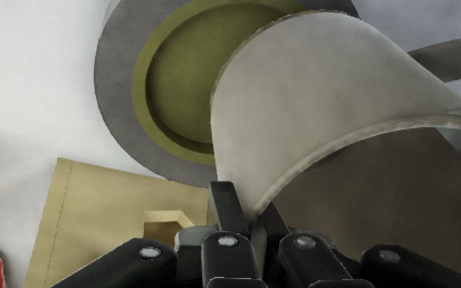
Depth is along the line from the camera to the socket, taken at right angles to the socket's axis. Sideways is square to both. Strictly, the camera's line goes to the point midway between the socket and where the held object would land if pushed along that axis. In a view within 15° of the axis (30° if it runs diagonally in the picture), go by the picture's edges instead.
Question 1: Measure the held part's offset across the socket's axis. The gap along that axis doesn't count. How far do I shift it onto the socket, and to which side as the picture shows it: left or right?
28.9 mm to the left
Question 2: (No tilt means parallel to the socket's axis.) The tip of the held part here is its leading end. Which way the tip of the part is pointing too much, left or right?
It points too much to the left.
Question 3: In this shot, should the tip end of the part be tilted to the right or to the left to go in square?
It should be tilted to the right.
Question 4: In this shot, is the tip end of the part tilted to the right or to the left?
It's tilted to the left.
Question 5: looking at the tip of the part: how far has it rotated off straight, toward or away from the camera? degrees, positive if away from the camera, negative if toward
+4.5°
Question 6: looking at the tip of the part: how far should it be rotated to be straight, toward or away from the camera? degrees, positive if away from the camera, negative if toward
-4.5°
